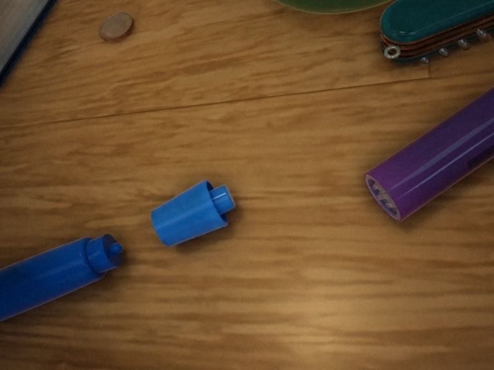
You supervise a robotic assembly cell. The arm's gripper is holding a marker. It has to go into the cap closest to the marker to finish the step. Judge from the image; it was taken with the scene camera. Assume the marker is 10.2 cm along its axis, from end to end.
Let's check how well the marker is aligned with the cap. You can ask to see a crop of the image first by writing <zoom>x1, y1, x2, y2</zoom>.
<zoom>20, 160, 220, 360</zoom>
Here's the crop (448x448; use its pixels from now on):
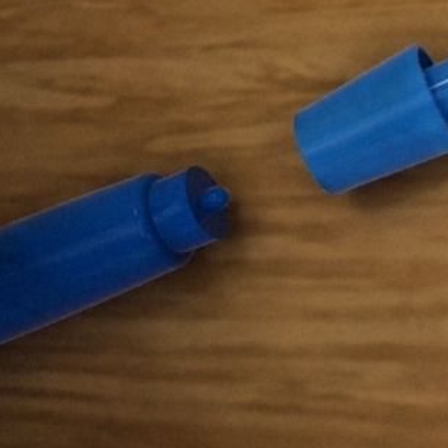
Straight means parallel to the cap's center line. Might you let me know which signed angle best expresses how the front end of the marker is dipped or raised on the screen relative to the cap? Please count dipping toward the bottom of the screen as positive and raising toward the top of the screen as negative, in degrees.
+3°
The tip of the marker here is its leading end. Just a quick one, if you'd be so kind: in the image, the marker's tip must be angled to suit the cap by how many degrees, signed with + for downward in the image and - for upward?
-3°
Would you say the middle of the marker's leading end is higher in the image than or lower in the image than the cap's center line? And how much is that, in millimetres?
higher, 0.3 mm
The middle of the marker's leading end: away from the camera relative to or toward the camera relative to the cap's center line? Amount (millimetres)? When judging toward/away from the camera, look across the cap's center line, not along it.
toward, 0.1 mm
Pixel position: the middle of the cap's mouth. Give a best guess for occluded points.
(315, 153)
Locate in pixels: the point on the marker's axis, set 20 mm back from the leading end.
(117, 238)
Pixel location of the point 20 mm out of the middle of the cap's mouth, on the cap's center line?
(204, 207)
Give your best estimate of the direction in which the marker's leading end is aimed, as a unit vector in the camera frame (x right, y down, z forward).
[0.92, -0.37, -0.11]
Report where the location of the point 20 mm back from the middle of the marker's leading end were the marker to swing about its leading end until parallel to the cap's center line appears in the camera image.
(118, 245)
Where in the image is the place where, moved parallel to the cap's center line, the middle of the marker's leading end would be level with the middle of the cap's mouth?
(314, 152)
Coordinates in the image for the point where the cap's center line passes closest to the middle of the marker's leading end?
(228, 195)
